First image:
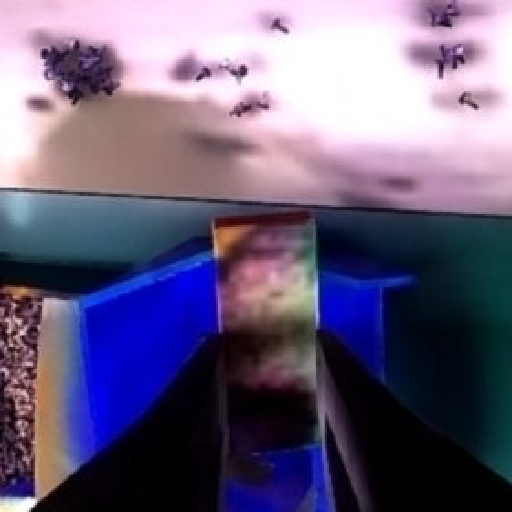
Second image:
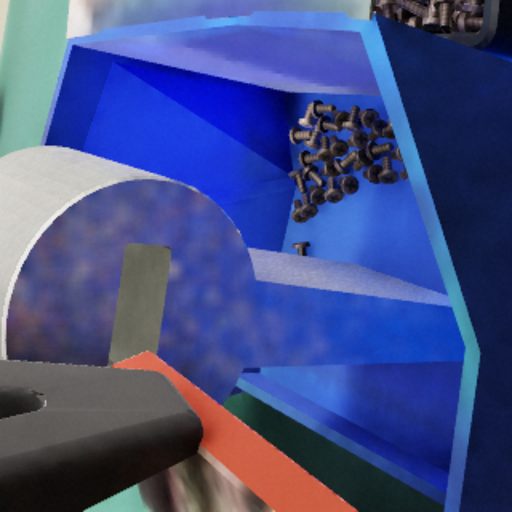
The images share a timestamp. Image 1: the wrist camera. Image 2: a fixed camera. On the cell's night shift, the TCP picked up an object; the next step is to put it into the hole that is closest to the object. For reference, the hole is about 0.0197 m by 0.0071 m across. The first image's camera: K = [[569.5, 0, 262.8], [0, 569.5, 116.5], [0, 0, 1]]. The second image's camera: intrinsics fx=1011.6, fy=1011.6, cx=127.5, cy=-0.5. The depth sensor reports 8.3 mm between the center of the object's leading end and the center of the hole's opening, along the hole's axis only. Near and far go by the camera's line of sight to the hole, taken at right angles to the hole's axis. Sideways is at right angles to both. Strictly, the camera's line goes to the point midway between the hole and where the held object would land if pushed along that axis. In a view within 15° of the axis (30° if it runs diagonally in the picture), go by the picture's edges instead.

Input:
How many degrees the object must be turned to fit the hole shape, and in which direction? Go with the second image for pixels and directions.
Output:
24° clockwise

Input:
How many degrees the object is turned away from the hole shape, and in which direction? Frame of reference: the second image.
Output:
24° counterclockwise

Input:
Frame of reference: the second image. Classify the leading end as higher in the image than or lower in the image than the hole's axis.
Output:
lower

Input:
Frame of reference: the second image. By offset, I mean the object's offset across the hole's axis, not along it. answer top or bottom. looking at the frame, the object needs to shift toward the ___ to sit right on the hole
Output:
top

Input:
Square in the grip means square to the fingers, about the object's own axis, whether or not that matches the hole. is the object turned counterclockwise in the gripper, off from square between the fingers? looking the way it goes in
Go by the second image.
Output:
yes

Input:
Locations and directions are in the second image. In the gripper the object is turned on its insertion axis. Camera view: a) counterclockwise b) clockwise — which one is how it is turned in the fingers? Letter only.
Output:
a

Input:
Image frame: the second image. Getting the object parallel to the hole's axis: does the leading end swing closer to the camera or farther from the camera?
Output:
closer

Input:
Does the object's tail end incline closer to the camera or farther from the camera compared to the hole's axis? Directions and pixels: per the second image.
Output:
closer

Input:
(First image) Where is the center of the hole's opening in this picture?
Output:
(224, 465)

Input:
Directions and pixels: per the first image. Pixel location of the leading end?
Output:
(273, 442)

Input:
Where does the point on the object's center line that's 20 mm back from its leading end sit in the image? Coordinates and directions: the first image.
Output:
(269, 352)

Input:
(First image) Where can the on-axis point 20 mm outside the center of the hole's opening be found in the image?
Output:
(221, 375)

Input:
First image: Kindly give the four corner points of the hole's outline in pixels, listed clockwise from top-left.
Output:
(188, 444), (274, 463), (264, 488), (174, 467)

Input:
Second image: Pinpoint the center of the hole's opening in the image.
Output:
(138, 318)

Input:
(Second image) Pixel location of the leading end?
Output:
(145, 427)

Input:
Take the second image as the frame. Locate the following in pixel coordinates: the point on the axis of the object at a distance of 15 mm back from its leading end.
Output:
(195, 475)

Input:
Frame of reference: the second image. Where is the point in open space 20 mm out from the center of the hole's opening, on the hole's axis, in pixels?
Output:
(212, 364)

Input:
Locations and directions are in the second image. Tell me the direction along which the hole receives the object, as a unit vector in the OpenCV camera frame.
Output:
[-0.42, 0.02, 0.91]

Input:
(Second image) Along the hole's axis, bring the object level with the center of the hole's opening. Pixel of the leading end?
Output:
(118, 404)

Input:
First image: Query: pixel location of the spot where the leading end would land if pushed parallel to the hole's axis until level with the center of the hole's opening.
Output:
(273, 481)
